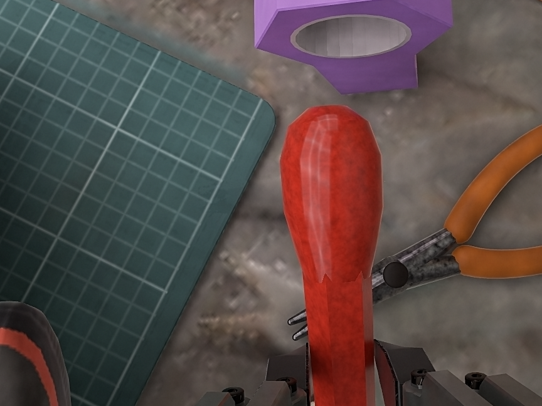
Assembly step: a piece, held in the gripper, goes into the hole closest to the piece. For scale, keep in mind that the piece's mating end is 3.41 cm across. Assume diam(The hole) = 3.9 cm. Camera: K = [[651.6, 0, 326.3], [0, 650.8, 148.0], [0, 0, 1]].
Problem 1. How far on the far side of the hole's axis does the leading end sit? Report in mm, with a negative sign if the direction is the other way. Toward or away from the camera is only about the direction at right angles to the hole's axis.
-2
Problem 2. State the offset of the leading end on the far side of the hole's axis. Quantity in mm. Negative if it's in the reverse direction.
-2
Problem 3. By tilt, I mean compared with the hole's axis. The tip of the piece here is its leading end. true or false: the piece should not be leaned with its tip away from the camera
false
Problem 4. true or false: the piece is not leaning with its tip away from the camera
true
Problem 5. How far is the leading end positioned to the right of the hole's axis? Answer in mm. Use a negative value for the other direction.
-9
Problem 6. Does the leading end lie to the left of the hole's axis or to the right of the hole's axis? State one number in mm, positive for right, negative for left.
-9
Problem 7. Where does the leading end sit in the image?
(327, 107)
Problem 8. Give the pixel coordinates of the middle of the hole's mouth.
(350, 38)
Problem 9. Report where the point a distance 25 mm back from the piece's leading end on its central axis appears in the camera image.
(331, 180)
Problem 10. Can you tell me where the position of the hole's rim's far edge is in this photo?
(350, 56)
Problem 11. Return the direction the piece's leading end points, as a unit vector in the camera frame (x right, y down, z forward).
[-0.06, -1.00, 0.05]
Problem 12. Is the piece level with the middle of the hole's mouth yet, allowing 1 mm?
No
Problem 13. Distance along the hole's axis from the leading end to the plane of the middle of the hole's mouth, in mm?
26 mm
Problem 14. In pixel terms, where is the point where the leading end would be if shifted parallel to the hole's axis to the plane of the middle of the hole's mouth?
(325, 37)
